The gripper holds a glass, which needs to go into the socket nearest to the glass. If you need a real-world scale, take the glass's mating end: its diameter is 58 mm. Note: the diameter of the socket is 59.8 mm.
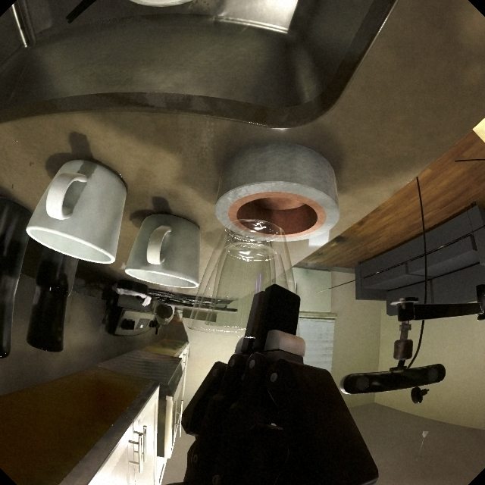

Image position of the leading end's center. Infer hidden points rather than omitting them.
x=253, y=231
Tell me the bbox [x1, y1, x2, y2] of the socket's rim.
[236, 197, 317, 234]
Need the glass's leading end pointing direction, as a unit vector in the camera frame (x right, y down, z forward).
[0.09, -0.93, 0.35]
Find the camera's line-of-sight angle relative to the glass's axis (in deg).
67
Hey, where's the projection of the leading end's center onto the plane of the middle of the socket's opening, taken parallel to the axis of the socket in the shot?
x=254, y=222
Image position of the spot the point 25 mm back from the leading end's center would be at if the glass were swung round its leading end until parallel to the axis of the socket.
x=250, y=263
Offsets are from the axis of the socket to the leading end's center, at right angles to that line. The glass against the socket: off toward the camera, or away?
away
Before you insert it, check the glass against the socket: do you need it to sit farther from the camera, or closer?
Closer
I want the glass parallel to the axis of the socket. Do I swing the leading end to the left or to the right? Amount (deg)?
0 degrees
